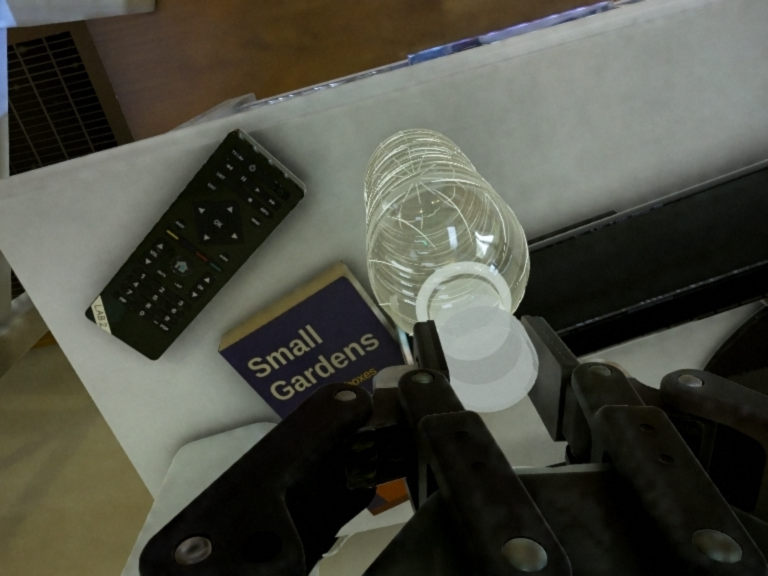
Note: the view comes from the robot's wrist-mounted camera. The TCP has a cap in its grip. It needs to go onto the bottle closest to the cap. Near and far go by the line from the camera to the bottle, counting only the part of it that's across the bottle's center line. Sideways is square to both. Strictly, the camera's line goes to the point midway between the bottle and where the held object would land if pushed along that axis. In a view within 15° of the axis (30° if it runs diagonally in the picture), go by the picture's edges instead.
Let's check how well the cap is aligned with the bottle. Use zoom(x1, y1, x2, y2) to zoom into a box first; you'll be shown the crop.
zoom(430, 270, 570, 410)
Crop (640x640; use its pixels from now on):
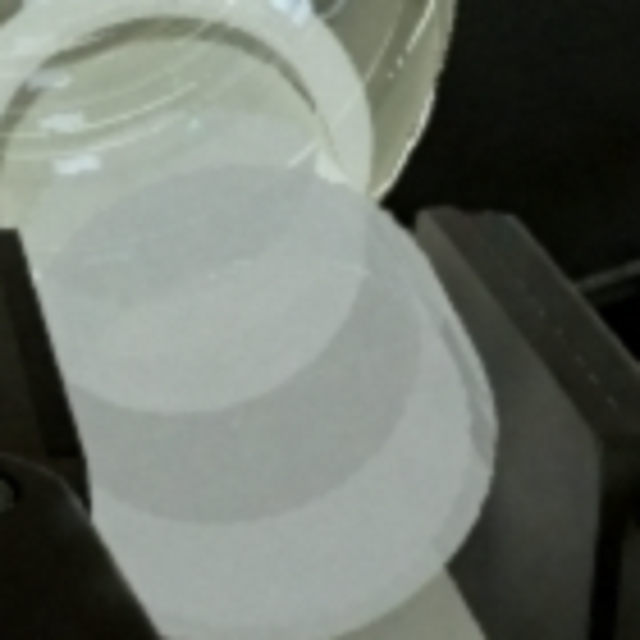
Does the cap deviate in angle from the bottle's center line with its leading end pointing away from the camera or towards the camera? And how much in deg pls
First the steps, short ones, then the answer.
If it were straight, the cap would be seen about 34° from end-on
It's seen about 31° from end-on
Its rear end leans 34 - 31 = 3° towards the camera, so its leading end points away from the camera
Final answer: away, 3 degrees
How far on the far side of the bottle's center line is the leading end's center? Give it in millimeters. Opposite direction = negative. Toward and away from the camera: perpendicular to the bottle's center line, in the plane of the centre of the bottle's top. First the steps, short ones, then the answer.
Leading end at x=229, y=360, bottle at x=191, y=266
Gap along the axis ≈ 4.6 mm
Pushed straight on, it lands at x=216, y=324
Its miss has a component of 63.1 px away from the camera
Scale that way ≈ 12.45 px/mm
Offset = 63.1 / 12.45 = 5.1 mm
Final answer: 5.1
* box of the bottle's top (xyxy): [15, 108, 367, 414]
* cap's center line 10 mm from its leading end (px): x=259, y=436
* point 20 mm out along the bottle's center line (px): x=254, y=432
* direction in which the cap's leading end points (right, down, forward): [-0.02, -0.38, 0.93]
